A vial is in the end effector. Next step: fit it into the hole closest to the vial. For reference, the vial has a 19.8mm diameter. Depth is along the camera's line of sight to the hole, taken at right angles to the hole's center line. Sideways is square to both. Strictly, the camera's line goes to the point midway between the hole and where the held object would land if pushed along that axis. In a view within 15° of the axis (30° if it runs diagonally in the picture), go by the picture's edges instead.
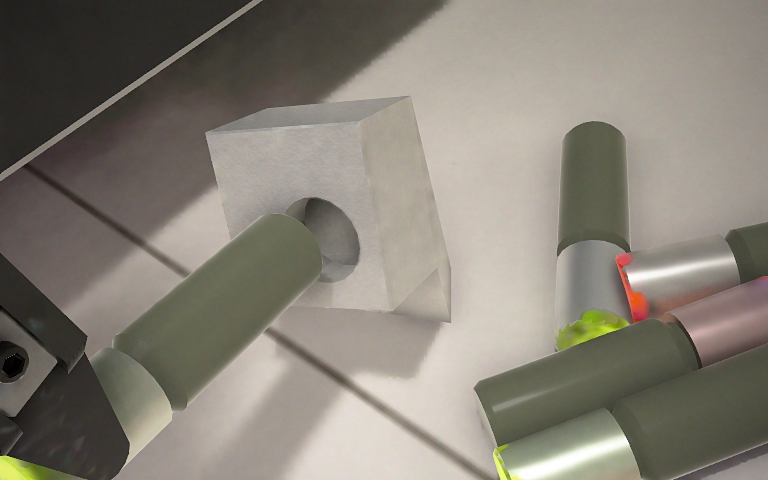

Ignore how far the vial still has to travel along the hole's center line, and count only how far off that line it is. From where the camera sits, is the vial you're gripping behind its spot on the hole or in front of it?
Behind

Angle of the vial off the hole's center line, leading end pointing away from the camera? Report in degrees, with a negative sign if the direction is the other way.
-14

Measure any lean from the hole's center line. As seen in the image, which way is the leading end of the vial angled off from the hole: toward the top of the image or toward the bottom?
top
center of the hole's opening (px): [319, 240]
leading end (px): [292, 245]
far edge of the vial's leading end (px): [272, 257]
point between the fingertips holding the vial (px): [86, 451]
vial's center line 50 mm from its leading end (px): [137, 384]
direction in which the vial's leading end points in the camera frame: [0.53, -0.54, 0.66]
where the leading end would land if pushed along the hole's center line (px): [300, 239]
